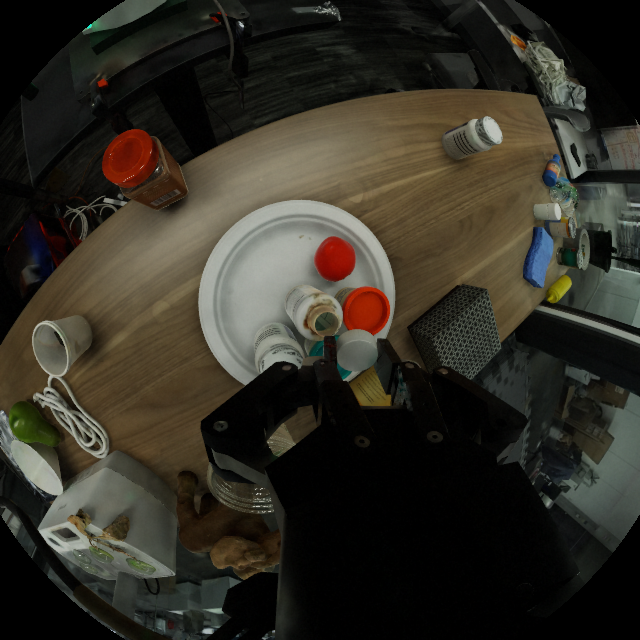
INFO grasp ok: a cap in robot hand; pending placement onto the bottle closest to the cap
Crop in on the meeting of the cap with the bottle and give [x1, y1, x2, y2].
[290, 290, 390, 390]
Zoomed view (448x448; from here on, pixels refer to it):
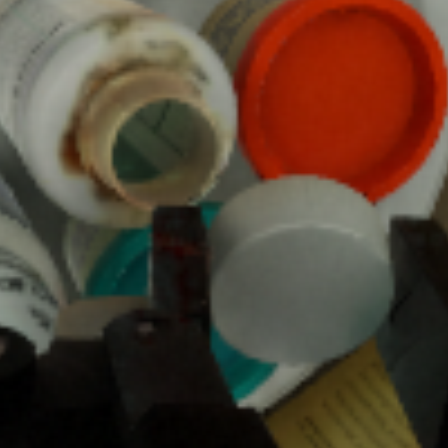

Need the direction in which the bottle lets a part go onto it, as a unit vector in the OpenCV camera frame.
[-0.25, -0.24, 0.94]

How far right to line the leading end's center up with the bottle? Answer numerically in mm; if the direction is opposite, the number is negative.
-9.0

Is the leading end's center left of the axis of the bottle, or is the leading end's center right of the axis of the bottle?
right

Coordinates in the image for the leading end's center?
[294, 249]

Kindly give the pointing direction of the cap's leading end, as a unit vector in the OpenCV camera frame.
[0.02, -0.54, 0.84]

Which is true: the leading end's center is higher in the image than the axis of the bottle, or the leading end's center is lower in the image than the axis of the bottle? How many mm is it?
lower, 5.4 mm

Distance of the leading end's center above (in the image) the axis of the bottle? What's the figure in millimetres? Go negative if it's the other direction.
-5.4

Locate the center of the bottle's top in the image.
[165, 153]

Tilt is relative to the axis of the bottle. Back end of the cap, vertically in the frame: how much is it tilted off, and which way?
18°, down

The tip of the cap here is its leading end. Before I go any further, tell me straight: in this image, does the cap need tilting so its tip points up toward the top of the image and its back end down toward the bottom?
No

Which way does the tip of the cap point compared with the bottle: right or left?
Right

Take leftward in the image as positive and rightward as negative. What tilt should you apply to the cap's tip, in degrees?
15°

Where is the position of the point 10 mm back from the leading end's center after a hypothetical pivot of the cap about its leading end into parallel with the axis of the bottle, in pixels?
[321, 273]

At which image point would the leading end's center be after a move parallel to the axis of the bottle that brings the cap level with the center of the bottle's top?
[214, 179]

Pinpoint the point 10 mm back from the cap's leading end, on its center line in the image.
[300, 294]
